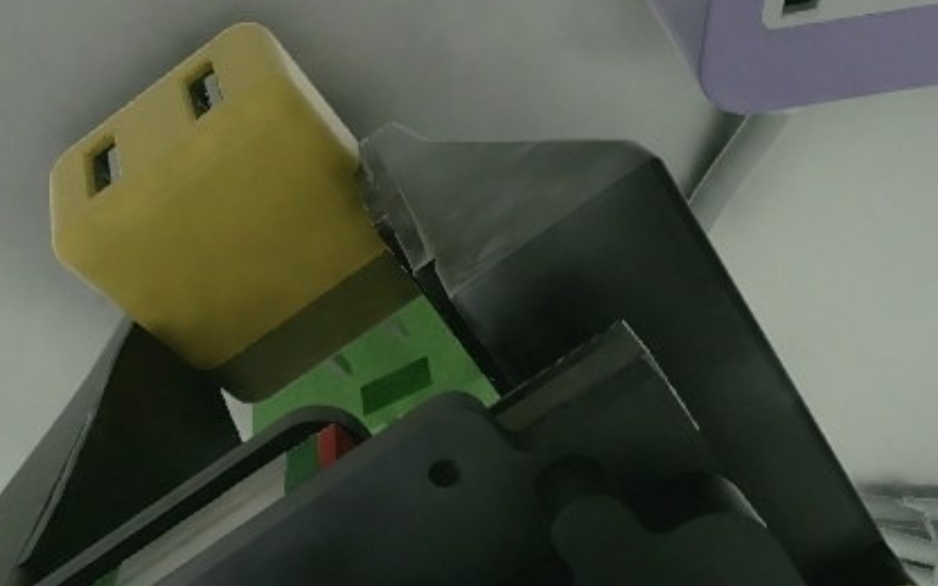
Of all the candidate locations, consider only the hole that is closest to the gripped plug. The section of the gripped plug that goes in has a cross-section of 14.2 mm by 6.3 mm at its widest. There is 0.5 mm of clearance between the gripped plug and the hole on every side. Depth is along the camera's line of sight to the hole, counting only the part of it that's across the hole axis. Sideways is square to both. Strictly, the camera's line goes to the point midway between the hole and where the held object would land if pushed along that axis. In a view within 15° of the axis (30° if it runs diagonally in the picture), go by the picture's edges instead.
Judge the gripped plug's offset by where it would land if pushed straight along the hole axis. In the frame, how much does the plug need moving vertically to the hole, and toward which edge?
1.9 mm, toward the bottom edge
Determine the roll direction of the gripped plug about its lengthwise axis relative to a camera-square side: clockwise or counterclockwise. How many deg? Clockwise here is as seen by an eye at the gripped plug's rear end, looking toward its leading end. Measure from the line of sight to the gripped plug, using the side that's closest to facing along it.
clockwise, 15.9°
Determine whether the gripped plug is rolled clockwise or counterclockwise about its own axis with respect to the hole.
counterclockwise
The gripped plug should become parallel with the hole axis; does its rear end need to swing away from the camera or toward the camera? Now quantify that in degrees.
away, 0.8°
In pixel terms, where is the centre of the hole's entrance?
(395,385)
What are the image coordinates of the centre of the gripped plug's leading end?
(376,353)
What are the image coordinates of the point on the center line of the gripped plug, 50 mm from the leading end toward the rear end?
(203,179)
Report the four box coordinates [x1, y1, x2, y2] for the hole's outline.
[360, 355, 432, 416]
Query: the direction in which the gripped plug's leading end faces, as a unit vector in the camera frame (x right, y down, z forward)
[0.49, 0.53, 0.69]
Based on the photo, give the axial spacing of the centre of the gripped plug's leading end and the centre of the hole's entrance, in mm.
8.8 mm
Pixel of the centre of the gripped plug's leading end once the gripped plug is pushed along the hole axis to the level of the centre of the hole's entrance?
(400,377)
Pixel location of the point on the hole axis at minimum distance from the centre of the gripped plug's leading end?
(371,362)
